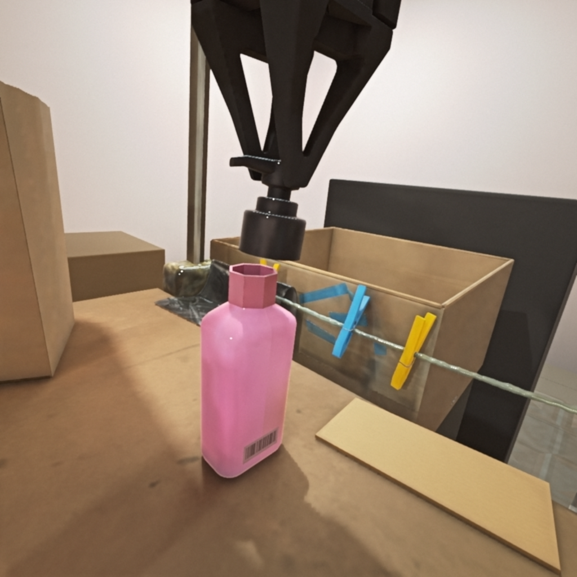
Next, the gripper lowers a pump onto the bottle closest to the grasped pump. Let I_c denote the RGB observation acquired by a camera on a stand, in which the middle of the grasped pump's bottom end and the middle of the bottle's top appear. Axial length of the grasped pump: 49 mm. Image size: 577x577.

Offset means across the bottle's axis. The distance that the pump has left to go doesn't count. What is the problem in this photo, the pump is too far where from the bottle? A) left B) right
B
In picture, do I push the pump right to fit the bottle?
No
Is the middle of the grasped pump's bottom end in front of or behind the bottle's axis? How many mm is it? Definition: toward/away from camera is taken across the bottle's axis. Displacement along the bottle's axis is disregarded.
Hard to tell from this view: probably between 8.0 mm in front and 2.0 mm behind. I'd look again from closer, or from another side.
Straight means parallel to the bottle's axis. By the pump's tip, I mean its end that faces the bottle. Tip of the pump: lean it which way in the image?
Right
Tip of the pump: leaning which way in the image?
Left
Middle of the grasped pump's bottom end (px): (269, 253)
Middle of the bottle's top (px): (253, 269)
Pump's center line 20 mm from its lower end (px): (275, 218)
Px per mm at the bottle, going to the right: 1.7
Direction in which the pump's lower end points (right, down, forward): [-0.17, 0.95, 0.25]
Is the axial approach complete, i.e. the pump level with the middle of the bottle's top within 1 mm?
No
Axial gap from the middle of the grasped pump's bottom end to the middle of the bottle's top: 11.7 mm
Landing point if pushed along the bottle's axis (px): (268, 273)
